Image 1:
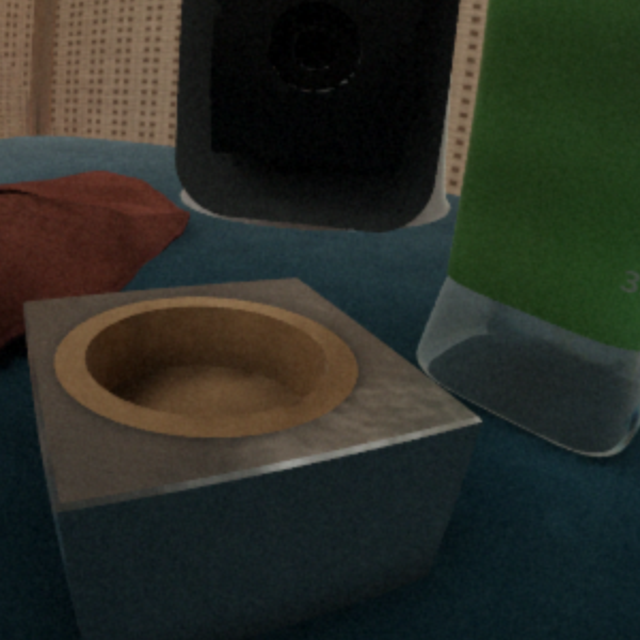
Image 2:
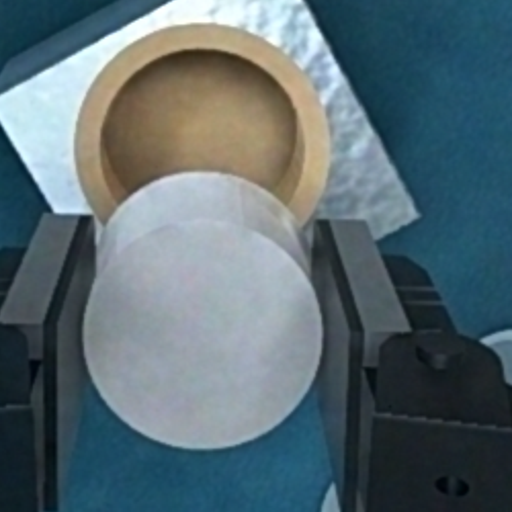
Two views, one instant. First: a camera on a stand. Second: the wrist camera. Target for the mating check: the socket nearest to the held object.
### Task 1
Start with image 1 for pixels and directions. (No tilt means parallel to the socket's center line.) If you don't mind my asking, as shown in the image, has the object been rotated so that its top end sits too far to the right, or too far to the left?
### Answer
Its top end sits 4° too far to the left.
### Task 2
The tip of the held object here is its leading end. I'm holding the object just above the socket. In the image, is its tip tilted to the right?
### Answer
Yes
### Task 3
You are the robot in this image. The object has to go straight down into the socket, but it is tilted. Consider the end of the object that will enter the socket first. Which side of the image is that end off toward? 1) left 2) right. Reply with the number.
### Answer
2
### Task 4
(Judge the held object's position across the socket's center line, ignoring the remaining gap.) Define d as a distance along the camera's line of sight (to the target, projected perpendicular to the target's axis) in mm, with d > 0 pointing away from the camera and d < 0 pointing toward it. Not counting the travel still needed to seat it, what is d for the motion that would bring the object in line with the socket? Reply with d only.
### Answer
1.4
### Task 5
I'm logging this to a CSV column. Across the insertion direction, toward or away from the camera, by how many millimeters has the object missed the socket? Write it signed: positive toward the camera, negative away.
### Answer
1.4
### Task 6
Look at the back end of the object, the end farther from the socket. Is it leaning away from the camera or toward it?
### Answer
Toward it
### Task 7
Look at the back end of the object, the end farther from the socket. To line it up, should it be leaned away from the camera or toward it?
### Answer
Away
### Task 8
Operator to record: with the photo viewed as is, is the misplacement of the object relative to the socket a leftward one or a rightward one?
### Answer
Rightward
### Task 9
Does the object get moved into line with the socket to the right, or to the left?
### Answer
left
